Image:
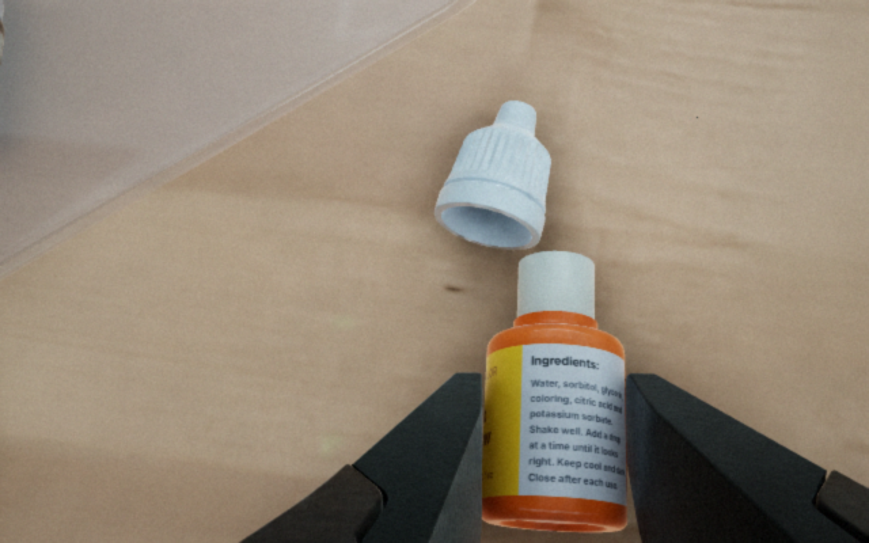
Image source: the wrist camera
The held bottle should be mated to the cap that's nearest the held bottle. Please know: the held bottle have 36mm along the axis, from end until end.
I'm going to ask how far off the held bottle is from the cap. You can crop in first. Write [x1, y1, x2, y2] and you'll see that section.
[360, 123, 780, 543]
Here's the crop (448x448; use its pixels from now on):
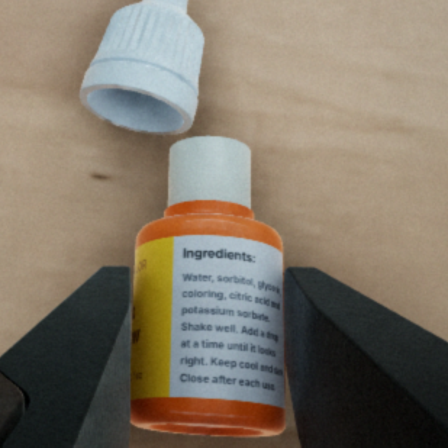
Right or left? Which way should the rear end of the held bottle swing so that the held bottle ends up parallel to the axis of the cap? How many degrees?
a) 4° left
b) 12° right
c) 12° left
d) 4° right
c
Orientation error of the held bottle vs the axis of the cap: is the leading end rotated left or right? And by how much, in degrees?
Left, 12°
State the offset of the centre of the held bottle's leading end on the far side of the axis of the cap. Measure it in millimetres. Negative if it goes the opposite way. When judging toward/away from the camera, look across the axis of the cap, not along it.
-7.3
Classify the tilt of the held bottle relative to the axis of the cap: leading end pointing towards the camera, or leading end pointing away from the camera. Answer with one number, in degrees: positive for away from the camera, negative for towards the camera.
3
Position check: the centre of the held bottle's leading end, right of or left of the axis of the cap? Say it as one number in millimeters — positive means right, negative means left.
11.5
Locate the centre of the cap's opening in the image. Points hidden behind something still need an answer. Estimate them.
(135, 111)
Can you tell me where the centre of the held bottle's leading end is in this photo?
(209, 151)
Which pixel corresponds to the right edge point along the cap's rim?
(183, 123)
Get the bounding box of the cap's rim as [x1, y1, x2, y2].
[87, 88, 183, 131]
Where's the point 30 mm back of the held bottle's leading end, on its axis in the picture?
(206, 379)
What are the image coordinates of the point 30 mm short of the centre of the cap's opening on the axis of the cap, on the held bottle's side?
(79, 309)
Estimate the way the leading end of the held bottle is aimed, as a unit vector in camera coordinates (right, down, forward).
[0.07, -0.93, 0.36]
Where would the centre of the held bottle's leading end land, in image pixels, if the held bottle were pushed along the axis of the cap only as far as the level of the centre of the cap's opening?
(219, 112)
